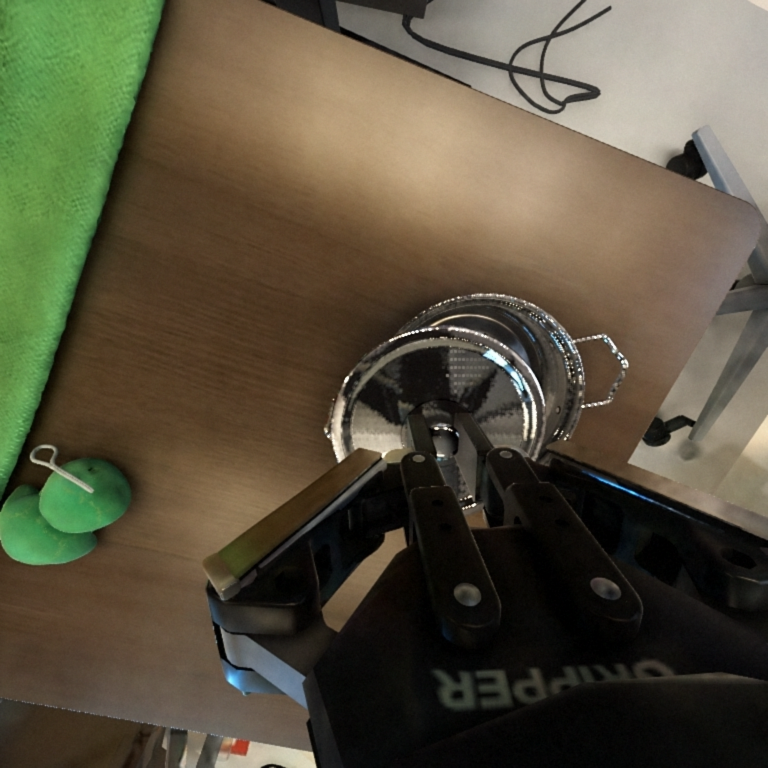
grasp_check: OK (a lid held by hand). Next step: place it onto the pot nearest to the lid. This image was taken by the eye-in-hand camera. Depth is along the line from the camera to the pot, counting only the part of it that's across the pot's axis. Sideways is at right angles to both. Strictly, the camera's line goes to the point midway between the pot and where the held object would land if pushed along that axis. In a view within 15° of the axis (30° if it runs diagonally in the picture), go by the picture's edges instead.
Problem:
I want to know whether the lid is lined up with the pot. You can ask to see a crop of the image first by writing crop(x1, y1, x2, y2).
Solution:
crop(190, 120, 640, 570)
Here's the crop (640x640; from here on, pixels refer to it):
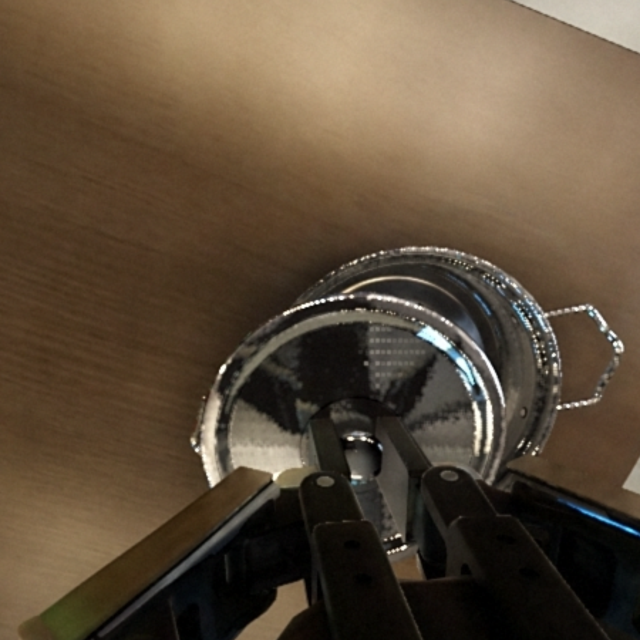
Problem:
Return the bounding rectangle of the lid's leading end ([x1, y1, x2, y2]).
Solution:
[201, 291, 503, 565]
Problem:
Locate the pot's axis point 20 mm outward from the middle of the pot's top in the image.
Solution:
[425, 429]
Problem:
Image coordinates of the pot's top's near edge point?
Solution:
[338, 267]
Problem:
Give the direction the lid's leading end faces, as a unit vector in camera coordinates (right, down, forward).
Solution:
[-0.01, -0.33, 0.94]
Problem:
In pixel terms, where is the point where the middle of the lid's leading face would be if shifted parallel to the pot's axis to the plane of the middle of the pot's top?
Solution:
[351, 439]
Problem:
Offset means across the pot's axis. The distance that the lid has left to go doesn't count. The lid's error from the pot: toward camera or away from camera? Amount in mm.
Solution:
Away from camera, 2.1 mm.
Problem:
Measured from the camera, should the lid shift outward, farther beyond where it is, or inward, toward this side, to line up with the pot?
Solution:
Inward
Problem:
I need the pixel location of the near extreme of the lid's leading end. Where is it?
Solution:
[279, 311]
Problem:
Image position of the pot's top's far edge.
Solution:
[466, 520]
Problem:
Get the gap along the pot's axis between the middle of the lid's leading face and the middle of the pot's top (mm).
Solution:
1.8 mm
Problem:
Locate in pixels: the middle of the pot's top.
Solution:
[407, 404]
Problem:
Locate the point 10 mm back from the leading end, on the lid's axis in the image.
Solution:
[356, 456]
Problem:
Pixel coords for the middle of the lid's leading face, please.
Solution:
[352, 441]
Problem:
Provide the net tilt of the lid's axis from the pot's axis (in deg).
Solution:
2°
